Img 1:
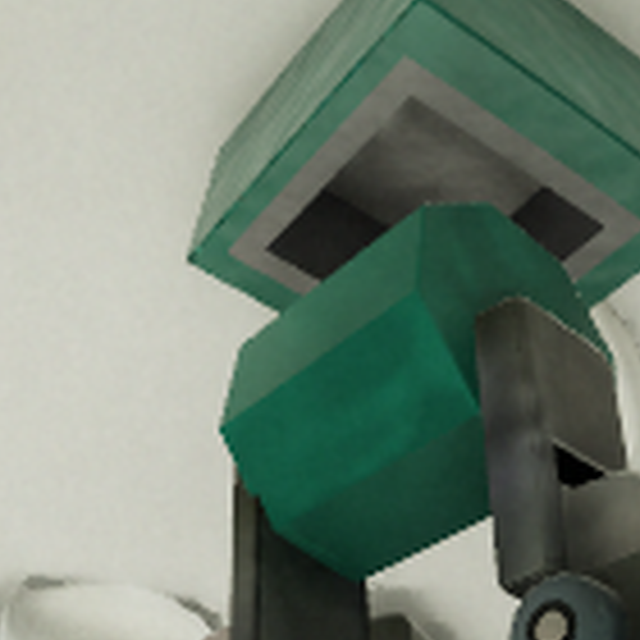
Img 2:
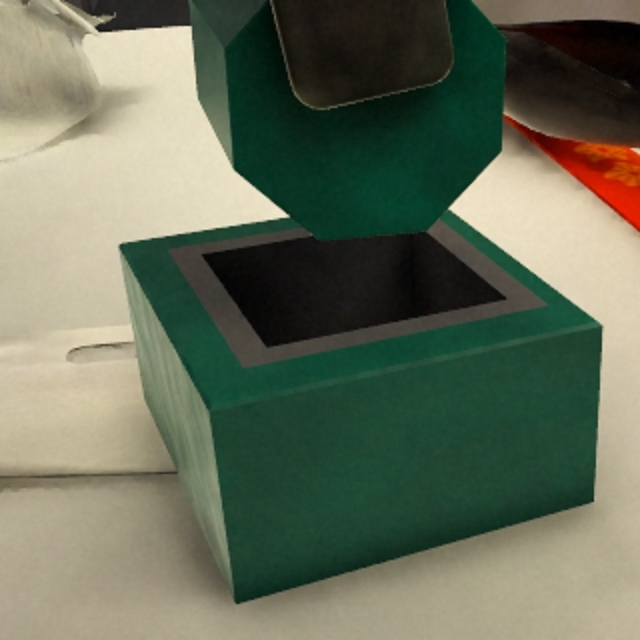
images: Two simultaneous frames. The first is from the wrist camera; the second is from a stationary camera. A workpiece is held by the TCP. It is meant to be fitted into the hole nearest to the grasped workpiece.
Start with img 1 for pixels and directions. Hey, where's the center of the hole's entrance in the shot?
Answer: [432, 238]
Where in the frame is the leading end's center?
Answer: [430, 299]
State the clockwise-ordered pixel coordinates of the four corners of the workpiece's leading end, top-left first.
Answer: [300, 327], [481, 193], [570, 269], [387, 388]
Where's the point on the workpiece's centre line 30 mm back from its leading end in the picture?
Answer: [416, 453]
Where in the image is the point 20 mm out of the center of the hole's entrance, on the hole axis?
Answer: [426, 327]
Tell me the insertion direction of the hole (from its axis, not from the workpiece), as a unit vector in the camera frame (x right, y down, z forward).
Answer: [0.07, -0.71, 0.70]
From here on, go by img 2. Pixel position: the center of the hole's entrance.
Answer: [348, 275]
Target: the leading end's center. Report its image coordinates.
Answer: [343, 193]
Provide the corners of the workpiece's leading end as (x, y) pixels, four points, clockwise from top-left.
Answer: [262, 160], [370, 153], [437, 231], [309, 243]
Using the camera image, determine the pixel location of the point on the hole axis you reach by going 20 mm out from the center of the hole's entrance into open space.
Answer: [340, 159]
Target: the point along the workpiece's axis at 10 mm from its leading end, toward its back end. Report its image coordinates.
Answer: [341, 132]
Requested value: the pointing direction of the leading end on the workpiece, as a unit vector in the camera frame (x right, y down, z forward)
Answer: [-0.04, 0.87, 0.49]
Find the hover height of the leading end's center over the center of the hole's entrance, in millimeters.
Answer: 15 mm
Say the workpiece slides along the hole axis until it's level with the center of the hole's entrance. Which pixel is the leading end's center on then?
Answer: [348, 277]
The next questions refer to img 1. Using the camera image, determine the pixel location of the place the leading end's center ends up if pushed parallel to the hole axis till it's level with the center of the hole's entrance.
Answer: [434, 236]
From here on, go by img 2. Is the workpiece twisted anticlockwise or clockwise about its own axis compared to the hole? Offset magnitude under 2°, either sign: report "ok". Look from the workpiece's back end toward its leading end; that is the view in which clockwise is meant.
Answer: Clockwise
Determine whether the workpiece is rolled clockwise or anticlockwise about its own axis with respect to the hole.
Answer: Clockwise
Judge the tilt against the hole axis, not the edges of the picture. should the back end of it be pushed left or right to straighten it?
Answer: left
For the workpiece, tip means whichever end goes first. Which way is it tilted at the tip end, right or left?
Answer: left
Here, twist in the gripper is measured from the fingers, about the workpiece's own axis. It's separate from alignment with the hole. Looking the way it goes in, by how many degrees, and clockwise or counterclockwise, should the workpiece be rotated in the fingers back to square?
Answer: It should be rotated 5° clockwise back to square.
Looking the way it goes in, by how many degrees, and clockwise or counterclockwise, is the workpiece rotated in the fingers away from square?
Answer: It's rotated 5° counterclockwise away from square.
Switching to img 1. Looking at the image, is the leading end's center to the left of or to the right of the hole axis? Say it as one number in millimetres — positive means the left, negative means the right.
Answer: 0
